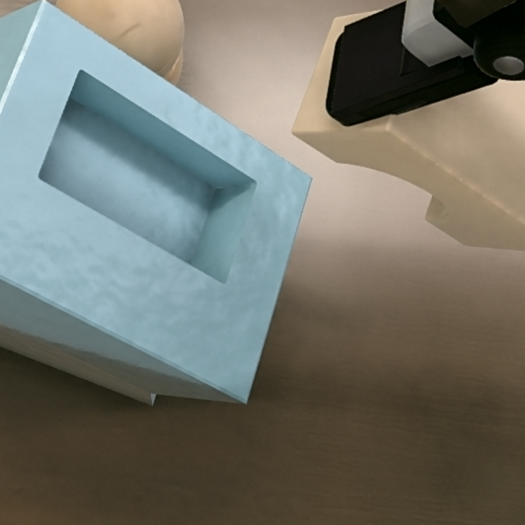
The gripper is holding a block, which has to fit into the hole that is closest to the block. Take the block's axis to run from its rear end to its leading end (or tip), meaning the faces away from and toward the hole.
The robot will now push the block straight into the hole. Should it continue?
No. Tilt the block's rear end 5.9° up in the image and 4.4° away from the camera, pivoting on its leading end. Shift the block 0.9 mm down in the image and 35.2 mm toward the camera. Then slide it straight in.

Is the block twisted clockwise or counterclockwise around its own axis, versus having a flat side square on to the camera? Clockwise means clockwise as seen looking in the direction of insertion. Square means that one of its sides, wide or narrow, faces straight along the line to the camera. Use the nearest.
Clockwise
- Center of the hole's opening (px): (154, 180)
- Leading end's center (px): (401, 136)
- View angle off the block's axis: 45.6°
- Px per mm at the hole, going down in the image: 4.0
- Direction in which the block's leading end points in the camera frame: [-0.50, 0.01, 0.86]
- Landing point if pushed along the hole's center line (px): (257, 159)
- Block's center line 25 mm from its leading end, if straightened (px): (492, 121)
